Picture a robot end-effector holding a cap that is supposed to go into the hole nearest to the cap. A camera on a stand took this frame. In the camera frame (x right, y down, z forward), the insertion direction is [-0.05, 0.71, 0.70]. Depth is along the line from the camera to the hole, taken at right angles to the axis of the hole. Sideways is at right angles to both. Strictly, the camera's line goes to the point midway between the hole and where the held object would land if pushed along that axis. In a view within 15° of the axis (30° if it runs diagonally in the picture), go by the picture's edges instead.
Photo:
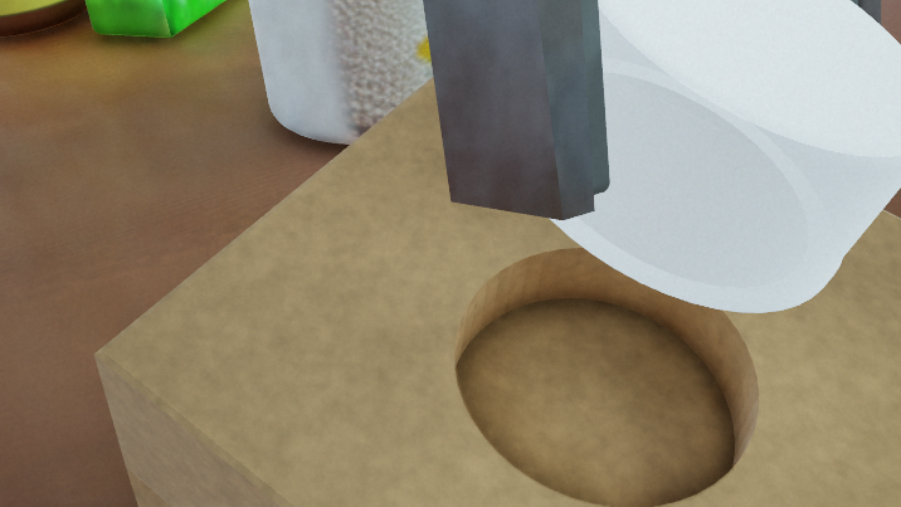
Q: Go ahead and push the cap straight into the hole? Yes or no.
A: No. Swing the cap's rear end 13 degrees left and 11 degrees closer to the camera, pivoting on its leading end. Then guide it straight in.
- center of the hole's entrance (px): (605, 364)
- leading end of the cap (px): (666, 169)
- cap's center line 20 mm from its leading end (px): (759, 22)
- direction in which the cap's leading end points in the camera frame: [-0.31, 0.74, 0.60]
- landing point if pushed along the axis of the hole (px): (604, 365)
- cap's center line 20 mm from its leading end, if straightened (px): (711, 25)
